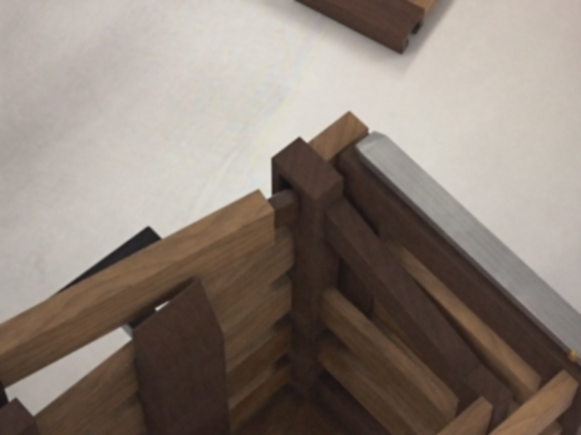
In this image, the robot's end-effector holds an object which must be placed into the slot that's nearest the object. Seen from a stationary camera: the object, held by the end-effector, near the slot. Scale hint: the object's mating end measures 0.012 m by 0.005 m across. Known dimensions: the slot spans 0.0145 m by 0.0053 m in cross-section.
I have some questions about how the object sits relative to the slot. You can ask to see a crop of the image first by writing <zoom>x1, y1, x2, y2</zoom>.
<zoom>180, 140, 360, 320</zoom>
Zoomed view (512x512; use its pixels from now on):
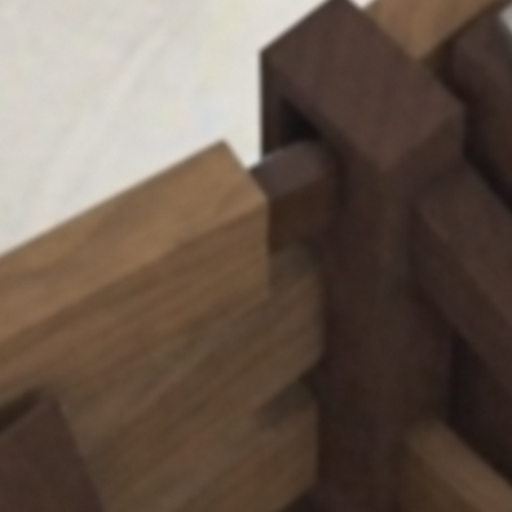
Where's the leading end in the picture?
(329,175)
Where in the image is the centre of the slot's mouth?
(300,148)
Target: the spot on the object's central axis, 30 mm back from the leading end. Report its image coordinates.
(85,304)
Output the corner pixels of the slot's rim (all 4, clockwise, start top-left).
(282,97), (318,132), (317,199), (282,164)
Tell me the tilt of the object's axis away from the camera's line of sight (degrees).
75°
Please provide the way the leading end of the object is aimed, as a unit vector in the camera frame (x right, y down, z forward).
[0.85, -0.45, 0.26]
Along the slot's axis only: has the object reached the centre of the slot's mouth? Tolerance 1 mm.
yes
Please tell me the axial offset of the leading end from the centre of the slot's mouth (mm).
1 mm
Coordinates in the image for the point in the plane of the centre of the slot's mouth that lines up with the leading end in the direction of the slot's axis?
(334,171)
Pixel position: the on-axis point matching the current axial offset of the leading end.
(295,152)
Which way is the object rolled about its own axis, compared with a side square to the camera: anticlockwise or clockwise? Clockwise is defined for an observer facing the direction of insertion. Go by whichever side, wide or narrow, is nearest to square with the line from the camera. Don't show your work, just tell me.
anticlockwise
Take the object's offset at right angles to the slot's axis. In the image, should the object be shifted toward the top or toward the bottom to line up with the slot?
Toward the top
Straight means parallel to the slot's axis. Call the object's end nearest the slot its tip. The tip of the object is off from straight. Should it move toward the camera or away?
away
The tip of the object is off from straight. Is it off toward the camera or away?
toward
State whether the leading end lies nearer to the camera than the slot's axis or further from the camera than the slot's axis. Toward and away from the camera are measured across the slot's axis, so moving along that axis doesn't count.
nearer
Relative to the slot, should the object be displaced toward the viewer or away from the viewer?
Away from the viewer
